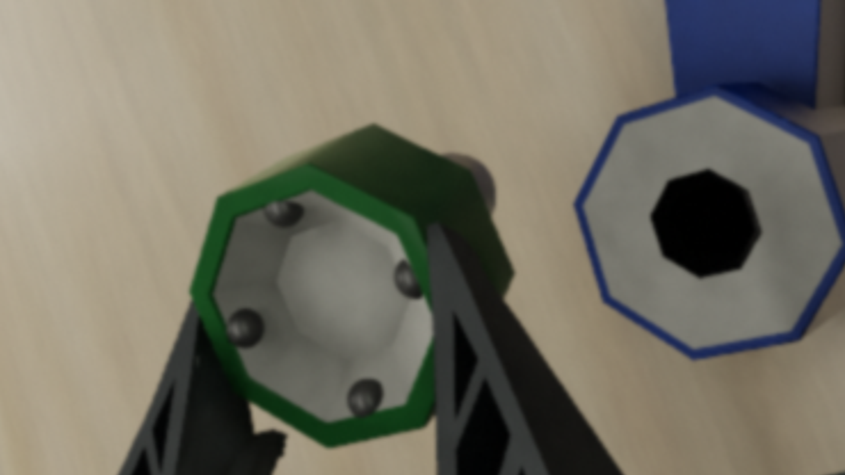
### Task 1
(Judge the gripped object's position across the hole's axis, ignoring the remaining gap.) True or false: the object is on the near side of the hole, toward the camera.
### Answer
False
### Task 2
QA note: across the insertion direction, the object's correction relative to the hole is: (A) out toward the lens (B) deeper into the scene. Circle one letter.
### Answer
A
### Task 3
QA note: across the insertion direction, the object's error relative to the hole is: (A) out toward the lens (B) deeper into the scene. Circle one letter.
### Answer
B
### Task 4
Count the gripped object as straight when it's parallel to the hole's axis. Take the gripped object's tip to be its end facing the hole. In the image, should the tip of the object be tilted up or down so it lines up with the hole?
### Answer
down
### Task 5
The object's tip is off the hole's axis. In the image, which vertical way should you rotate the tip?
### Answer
Down
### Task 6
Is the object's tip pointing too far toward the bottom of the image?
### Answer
No
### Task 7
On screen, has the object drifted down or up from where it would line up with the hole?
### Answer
Up
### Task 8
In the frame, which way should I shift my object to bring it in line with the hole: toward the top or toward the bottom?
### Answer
bottom
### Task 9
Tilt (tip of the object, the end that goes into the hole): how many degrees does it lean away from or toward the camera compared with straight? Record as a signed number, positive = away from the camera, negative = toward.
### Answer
5°
